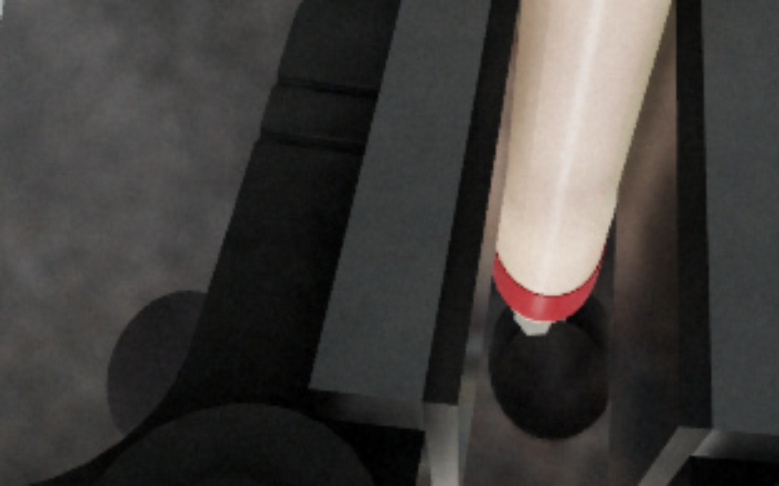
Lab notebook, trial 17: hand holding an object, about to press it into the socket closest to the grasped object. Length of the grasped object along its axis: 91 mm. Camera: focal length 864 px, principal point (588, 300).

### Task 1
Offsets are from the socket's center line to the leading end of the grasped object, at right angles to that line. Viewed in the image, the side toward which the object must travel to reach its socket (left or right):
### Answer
Right

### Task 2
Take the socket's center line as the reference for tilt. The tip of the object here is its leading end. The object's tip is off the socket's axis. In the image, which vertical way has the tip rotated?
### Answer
Down

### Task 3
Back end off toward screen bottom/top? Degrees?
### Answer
Toward screen top, 10°

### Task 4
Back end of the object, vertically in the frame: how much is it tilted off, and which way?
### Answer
10°, up

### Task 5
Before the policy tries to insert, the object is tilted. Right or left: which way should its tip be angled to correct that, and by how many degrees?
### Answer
Right, 4 degrees

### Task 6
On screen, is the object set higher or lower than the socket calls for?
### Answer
higher

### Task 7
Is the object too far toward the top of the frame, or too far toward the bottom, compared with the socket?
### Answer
Too far toward the top
